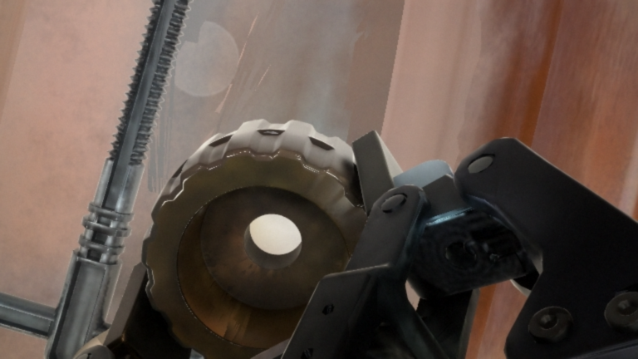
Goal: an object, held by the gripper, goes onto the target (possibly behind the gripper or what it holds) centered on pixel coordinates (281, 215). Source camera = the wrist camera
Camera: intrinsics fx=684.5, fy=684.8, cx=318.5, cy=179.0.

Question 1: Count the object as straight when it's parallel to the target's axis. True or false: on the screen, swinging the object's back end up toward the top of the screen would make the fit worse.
False
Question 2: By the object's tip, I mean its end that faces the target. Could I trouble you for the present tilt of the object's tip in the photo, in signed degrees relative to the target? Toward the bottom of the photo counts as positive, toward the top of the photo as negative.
-7°
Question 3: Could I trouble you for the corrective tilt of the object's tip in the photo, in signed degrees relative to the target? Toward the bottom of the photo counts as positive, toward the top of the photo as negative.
+7°
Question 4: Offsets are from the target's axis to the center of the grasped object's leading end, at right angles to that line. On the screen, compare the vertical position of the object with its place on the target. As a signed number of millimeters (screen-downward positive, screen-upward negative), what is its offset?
+2.3 mm
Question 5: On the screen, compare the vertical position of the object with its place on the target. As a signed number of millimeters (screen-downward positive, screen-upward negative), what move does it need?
-2.3 mm
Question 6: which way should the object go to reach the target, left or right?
right
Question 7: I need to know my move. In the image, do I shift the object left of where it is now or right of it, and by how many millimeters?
Right of it, 0.9 mm
